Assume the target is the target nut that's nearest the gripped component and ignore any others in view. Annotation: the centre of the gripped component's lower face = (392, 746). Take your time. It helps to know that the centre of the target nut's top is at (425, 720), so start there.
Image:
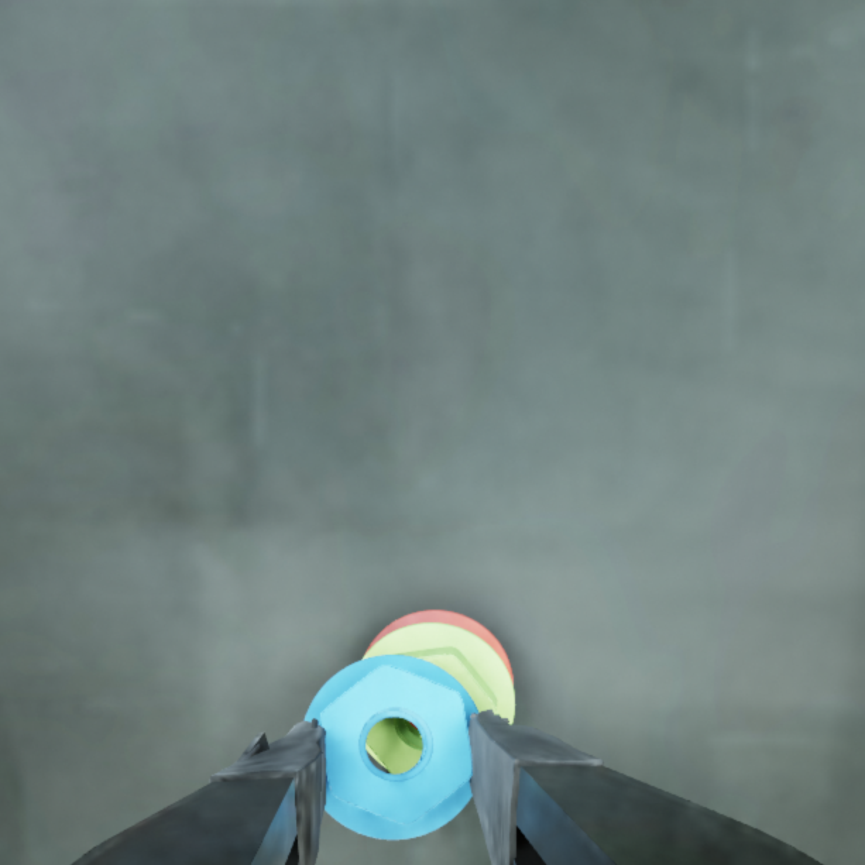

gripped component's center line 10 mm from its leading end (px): (395, 744)
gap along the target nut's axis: 9.4 mm
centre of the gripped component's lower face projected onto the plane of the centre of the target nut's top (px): (398, 732)
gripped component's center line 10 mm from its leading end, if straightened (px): (385, 763)
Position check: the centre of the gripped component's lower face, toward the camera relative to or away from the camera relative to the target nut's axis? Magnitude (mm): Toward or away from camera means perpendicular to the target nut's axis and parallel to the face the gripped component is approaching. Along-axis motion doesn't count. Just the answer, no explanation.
away, 4.2 mm
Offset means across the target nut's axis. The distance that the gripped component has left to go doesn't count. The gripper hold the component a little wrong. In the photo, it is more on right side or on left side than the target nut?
Left side
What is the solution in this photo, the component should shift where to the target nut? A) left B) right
B
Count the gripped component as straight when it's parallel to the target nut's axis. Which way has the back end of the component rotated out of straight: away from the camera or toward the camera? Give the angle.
Toward the camera, 22°
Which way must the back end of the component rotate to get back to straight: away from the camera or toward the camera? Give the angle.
Away from the camera, 22°
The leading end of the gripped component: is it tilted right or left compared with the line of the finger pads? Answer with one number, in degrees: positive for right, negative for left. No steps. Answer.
0
